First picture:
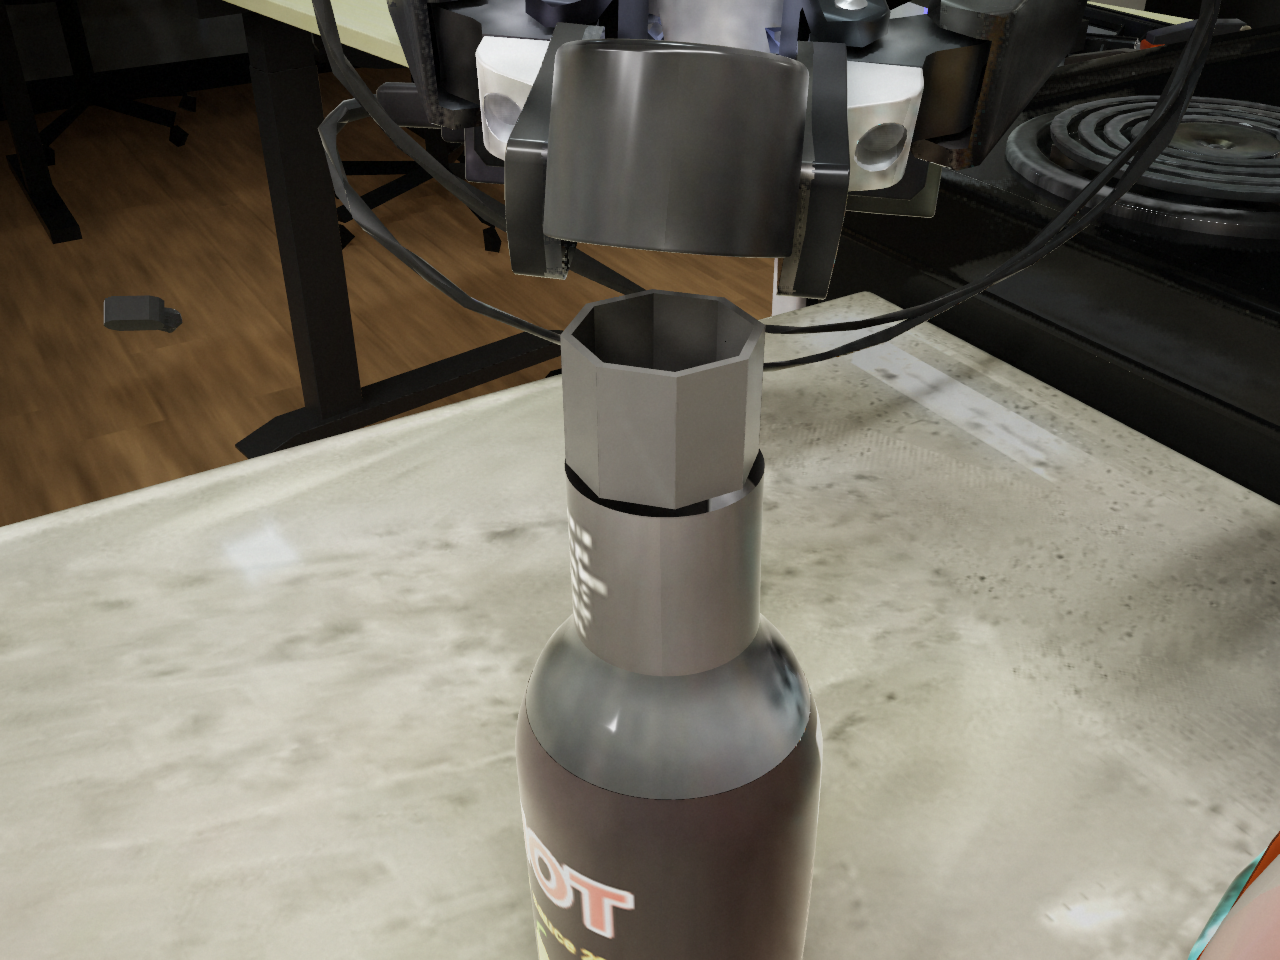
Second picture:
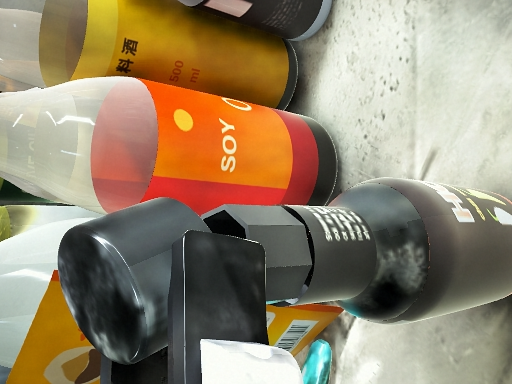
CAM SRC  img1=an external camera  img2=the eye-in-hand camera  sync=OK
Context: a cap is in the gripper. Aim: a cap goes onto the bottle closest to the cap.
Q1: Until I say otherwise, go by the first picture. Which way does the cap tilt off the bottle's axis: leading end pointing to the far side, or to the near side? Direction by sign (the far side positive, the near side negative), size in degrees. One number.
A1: -18

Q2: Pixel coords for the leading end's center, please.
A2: [666, 246]

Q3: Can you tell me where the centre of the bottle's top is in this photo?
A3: [663, 329]

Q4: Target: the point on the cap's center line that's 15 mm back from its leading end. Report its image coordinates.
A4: [677, 130]

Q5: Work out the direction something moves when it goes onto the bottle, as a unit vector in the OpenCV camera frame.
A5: [0.00, 0.85, 0.53]

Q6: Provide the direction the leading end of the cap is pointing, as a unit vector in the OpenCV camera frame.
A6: [-0.09, 0.97, 0.24]

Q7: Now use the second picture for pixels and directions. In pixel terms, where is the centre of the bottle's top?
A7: [219, 257]

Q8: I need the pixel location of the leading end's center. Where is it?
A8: [180, 260]

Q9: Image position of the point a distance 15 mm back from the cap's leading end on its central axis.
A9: [131, 282]

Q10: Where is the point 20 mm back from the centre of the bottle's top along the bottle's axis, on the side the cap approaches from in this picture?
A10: [154, 260]

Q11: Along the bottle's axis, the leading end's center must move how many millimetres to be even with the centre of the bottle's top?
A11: 12.2 mm

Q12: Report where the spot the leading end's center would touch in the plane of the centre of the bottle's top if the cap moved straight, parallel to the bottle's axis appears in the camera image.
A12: [219, 258]

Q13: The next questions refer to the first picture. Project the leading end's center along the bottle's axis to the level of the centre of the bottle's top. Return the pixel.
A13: [666, 329]
